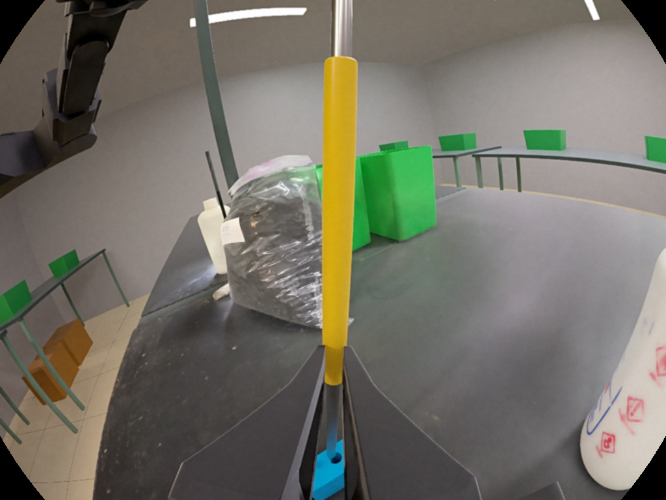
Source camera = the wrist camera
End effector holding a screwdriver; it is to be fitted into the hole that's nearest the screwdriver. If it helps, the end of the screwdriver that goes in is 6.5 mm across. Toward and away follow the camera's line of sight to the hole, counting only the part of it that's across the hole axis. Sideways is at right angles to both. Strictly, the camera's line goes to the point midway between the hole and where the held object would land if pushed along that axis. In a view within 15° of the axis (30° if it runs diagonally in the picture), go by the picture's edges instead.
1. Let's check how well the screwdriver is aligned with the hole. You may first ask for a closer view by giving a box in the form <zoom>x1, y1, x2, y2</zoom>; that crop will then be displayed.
<zoom>270, 400, 370, 500</zoom>
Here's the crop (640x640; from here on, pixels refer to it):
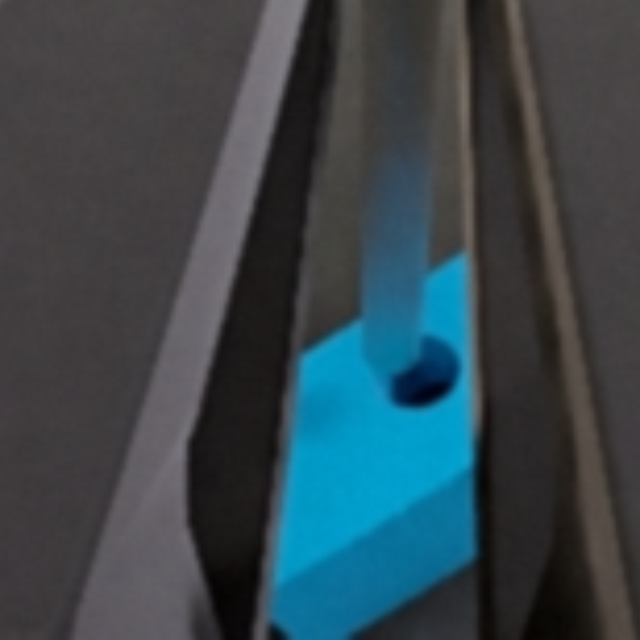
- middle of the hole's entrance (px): x=416, y=371
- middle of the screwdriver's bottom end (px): x=391, y=352
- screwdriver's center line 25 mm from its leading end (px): x=394, y=262
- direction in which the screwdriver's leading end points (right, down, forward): [-0.02, 0.93, 0.38]
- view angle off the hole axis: 26.6 degrees
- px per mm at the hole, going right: 8.3
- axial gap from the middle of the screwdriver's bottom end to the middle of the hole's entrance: 11.7 mm
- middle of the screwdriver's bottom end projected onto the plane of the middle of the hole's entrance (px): x=414, y=388
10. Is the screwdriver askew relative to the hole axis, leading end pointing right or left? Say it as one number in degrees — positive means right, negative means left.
-12.0
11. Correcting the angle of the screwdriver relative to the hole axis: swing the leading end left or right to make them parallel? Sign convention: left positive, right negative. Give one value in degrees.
-12.0
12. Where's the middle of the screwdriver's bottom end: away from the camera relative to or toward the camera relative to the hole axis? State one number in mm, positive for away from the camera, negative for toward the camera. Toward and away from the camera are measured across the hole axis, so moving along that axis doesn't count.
-2.0
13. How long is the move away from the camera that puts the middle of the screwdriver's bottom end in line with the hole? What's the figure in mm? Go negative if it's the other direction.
2.0
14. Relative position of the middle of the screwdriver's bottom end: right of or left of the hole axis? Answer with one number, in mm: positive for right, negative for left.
-1.4
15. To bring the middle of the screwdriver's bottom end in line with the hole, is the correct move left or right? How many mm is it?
1.4 mm right
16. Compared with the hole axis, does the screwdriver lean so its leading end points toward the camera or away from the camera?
away
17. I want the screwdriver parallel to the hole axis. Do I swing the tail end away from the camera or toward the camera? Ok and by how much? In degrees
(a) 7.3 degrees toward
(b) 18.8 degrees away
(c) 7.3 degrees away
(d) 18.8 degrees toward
c
